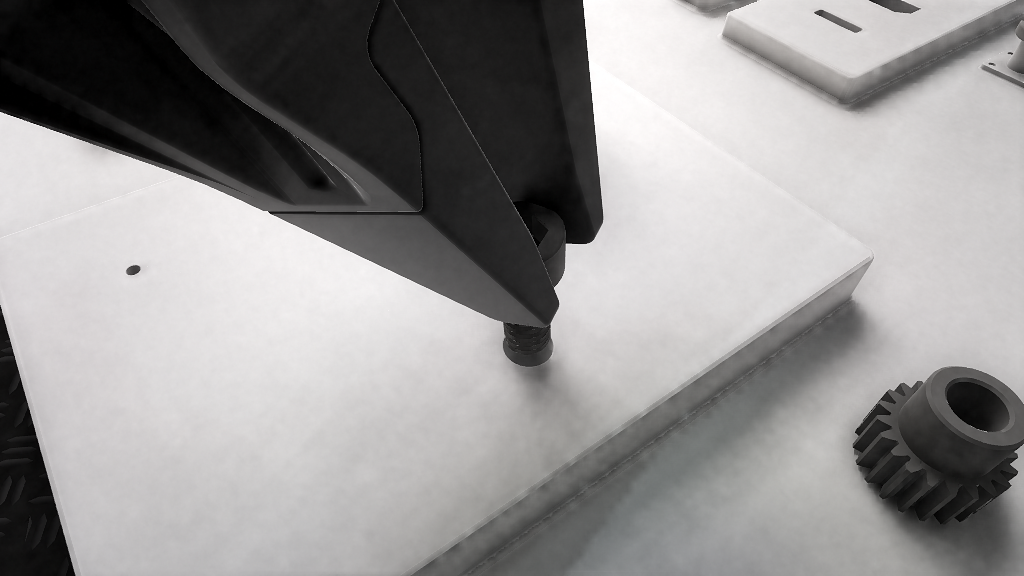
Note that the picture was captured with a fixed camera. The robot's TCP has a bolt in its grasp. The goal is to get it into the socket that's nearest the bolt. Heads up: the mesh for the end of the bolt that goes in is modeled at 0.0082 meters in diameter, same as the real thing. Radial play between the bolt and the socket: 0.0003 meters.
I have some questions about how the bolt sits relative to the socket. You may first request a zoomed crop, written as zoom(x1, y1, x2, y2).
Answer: zoom(470, 300, 570, 400)
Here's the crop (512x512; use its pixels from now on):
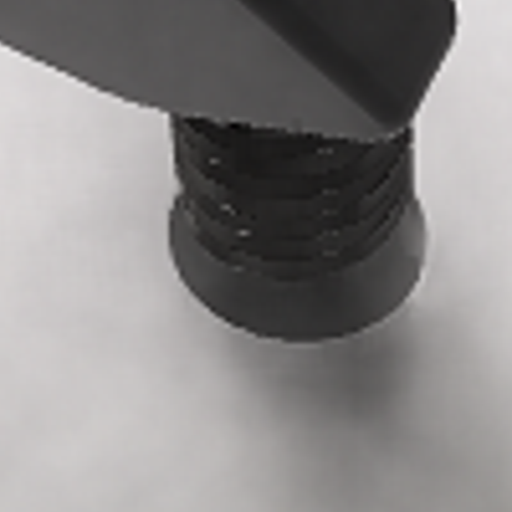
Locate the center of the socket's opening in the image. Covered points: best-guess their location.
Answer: (298, 232)
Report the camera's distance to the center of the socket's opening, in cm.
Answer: 12.0 cm
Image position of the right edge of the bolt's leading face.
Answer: (414, 189)
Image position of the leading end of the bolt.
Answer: (295, 184)
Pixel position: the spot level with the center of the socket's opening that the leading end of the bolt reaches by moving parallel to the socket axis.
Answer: (291, 232)
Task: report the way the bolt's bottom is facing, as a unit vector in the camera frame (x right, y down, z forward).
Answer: [0.05, 0.58, 0.81]
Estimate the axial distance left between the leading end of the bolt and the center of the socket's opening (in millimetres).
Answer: 3 mm
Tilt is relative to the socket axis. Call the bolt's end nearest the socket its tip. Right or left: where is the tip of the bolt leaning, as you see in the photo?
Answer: right
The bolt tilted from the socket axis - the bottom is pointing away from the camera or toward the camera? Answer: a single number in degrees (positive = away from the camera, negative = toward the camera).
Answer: 6
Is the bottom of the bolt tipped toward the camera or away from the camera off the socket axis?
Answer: Away
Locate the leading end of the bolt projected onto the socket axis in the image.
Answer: (302, 183)
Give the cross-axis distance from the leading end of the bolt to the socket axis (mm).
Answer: 0 mm
